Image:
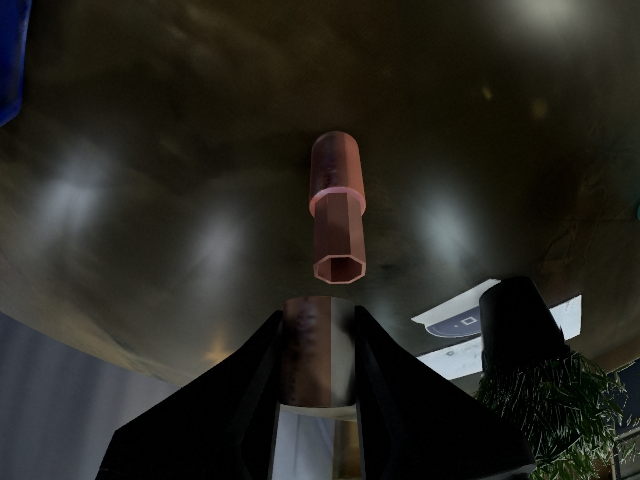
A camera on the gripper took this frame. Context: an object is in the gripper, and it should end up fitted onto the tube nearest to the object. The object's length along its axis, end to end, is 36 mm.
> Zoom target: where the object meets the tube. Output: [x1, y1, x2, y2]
[170, 190, 440, 460]
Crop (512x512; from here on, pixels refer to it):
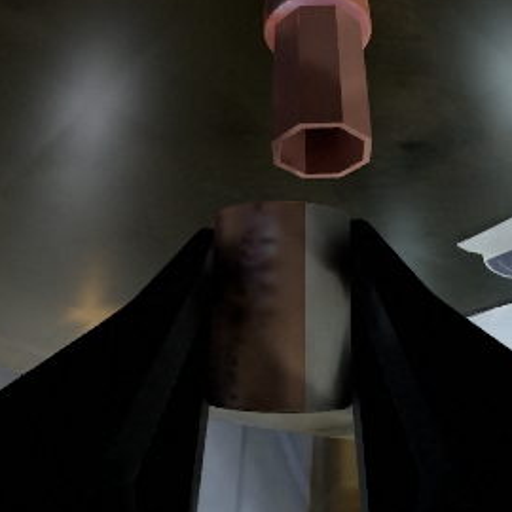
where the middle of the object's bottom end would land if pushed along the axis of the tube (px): [283, 160]
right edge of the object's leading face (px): [351, 217]
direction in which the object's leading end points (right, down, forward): [0.01, -0.91, 0.41]
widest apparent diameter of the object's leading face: 137 px
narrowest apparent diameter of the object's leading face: 30 px
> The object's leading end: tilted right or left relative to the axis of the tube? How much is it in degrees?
right, 1°
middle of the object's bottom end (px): [282, 217]
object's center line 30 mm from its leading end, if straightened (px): [280, 372]
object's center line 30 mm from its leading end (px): [279, 376]
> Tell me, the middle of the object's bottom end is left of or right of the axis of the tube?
left
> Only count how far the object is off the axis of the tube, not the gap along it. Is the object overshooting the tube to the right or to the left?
left
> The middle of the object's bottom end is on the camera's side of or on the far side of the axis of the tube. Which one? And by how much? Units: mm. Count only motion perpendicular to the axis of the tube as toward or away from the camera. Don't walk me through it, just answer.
far side, 2.9 mm
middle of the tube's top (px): [322, 152]
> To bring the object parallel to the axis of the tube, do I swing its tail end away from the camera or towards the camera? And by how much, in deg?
towards, 14°
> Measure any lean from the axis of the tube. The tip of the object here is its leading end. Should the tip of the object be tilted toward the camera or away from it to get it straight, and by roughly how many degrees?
Away from the camera, 14°
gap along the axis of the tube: 12.8 mm
